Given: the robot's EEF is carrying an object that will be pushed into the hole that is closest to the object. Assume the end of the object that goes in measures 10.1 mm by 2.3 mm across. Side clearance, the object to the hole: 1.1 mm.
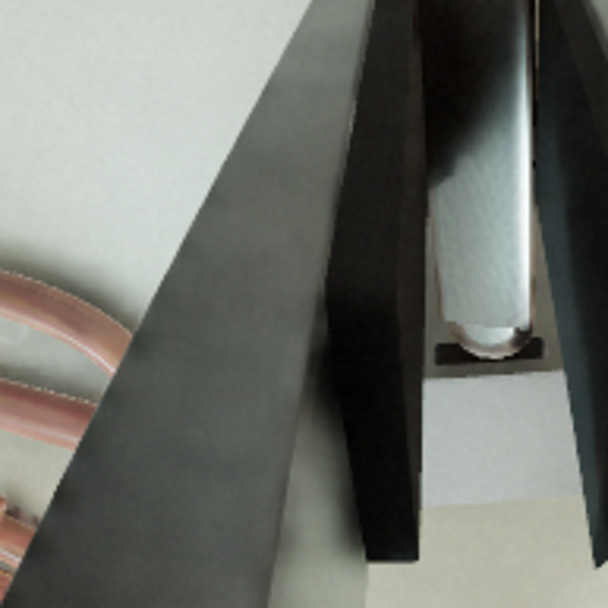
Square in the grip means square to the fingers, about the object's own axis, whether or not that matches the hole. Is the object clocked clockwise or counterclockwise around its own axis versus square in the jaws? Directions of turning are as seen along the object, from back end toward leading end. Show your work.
Across its leading end, its midline runs from (458, 354) to (522, 360)
Square in the fingers, that would run from (456, 359) to (523, 354)
So it's rolled about 18° clockwise
Answer: Clockwise
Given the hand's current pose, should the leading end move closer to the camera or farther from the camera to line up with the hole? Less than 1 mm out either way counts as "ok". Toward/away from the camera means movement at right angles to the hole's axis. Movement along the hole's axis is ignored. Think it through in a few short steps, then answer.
Leading end at (490, 357), hole at (489, 350)
Gap along the axis ≈ 2.8 mm
Pushed straight in, it lands at (490, 378)
Its miss has a component of 27.9 px closer to the camera
Scale that way ≈ 5.17 px/mm
Offset = 27.9 / 5.17 = 5.4 mm
Answer: Farther
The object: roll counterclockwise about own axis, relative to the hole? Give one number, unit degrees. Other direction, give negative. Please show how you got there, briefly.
Across its leading end, its midline runs from (458, 354) to (522, 360)
Matched to the hole, that would run from (456, 359) to (523, 354)
So it's rolled about 19° clockwise
Answer: -19
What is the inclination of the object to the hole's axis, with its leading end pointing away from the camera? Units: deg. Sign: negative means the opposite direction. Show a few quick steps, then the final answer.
If it were straight, the object would be seen about 56° from end-on
It's seen about 56° from end-on
Its back end leans 56 - 56 = 0°
Answer: 0
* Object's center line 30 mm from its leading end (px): (473, 78)
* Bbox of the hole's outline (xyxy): [433, 335, 548, 365]
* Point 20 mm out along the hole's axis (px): (483, 186)
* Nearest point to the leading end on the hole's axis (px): (489, 330)
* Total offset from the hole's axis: 5.4 mm
